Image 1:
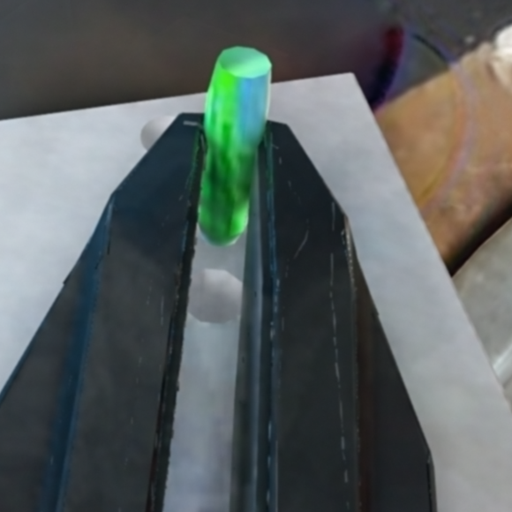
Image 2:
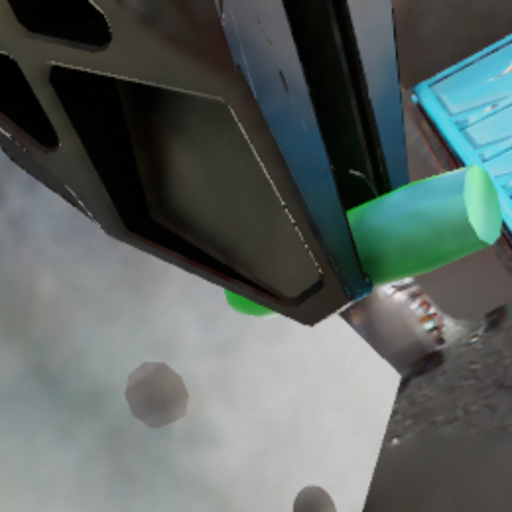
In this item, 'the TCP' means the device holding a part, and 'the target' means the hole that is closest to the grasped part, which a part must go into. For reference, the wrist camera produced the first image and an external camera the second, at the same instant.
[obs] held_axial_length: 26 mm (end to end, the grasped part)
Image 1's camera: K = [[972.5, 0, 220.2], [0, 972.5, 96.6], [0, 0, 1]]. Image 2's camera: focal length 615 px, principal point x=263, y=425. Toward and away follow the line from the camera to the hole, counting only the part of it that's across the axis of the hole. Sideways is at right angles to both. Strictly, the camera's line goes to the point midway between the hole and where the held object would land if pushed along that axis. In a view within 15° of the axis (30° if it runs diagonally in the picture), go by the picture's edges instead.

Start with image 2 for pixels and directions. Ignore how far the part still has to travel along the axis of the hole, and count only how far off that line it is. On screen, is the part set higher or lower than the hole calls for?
higher
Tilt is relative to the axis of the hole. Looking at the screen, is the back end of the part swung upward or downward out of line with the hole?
downward
